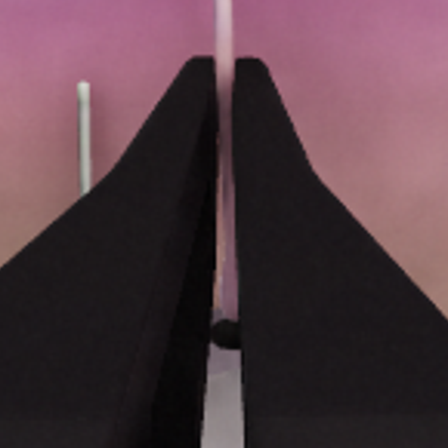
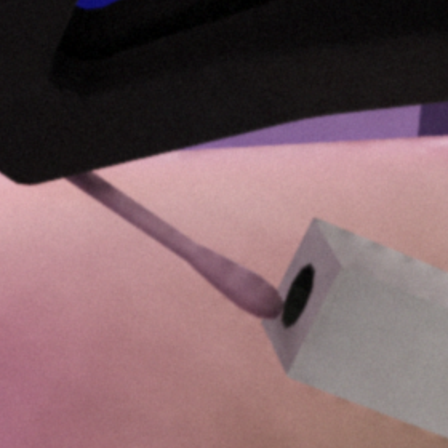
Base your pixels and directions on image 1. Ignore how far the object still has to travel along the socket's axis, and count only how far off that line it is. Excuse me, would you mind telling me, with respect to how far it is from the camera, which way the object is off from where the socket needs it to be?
Too far from the camera

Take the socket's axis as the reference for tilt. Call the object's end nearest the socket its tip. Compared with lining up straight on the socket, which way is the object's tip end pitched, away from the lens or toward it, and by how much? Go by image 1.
Away from the lens, 15.2°

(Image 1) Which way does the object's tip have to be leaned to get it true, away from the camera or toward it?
Toward

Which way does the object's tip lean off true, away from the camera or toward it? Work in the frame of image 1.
Away
